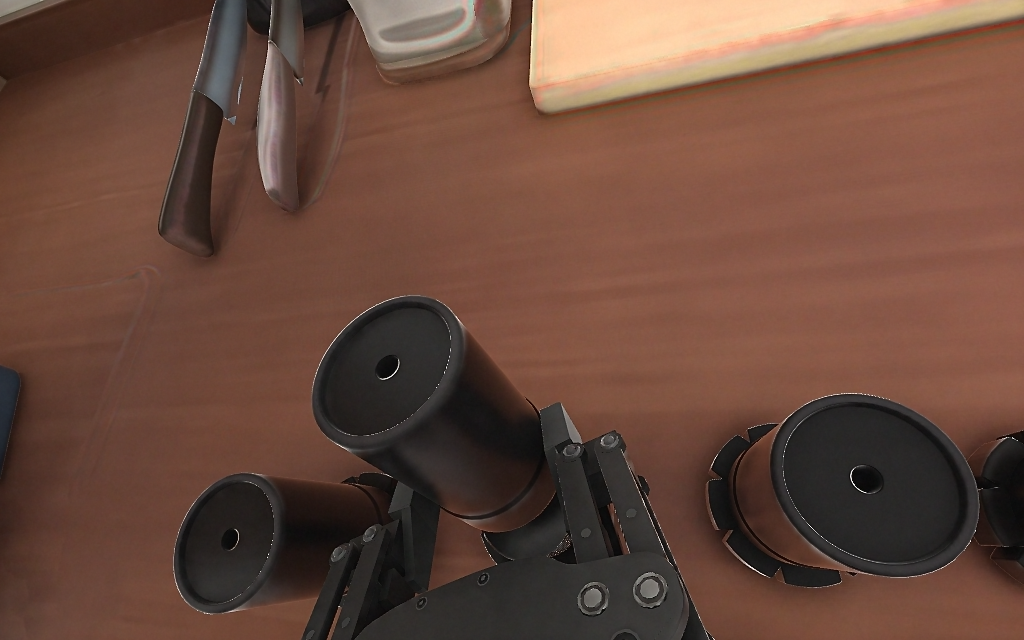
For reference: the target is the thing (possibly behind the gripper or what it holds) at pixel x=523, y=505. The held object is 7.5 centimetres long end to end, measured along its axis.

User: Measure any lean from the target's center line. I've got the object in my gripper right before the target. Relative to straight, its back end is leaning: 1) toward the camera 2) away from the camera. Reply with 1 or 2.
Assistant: 2

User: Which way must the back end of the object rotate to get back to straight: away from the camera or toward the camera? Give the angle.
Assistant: Toward the camera, 8°

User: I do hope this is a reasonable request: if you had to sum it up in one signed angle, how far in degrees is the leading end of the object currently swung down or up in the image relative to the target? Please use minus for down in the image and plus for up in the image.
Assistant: -9°

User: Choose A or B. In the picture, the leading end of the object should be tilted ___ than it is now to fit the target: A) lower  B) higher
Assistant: B

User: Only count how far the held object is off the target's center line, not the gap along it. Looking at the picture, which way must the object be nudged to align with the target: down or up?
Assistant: Down

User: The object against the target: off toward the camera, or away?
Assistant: away

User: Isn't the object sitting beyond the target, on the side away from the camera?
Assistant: Yes
